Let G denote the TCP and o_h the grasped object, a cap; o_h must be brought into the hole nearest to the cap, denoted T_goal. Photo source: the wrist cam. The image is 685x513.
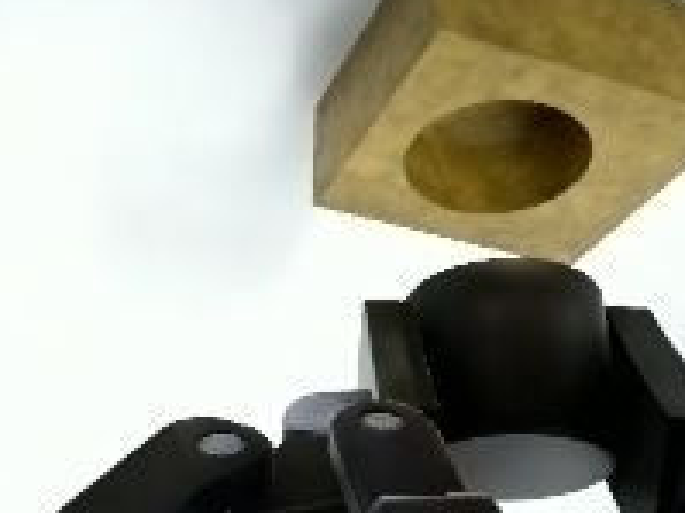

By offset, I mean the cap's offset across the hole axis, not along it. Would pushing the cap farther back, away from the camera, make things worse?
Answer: No

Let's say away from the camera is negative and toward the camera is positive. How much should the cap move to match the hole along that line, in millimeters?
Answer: -5 mm

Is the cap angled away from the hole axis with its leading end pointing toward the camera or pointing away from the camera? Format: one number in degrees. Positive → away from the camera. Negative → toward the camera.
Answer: -1
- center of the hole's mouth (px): [496, 161]
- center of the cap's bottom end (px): [500, 306]
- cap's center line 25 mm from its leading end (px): [510, 461]
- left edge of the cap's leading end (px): [399, 312]
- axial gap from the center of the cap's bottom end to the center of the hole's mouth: 31 mm
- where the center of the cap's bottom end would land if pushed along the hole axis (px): [490, 144]
